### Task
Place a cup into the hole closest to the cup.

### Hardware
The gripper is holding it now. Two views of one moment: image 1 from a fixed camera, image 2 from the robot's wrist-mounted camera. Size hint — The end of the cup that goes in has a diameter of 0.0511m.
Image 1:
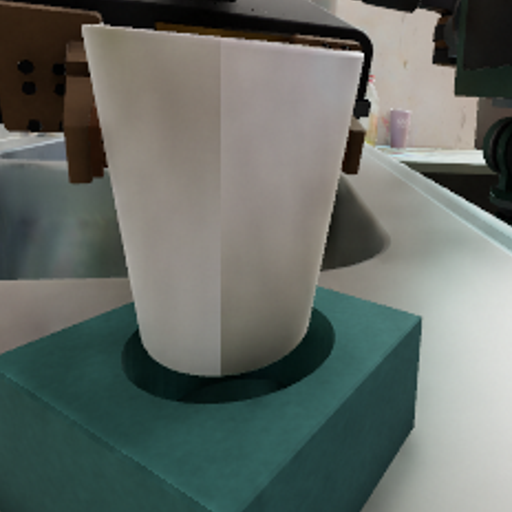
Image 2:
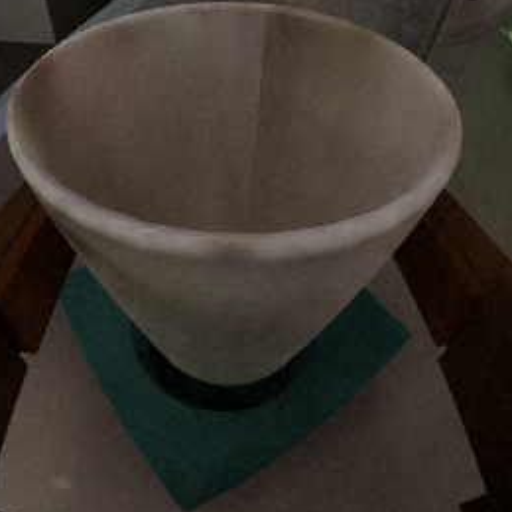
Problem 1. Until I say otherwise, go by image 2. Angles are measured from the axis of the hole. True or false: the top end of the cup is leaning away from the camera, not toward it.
True
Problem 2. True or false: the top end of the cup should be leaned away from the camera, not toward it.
False
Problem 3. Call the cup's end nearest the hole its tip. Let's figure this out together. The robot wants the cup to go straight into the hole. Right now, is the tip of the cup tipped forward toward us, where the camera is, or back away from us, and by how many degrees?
Forward toward us, 6 degrees.
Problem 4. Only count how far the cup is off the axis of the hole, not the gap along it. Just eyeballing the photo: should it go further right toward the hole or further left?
It should go further left.
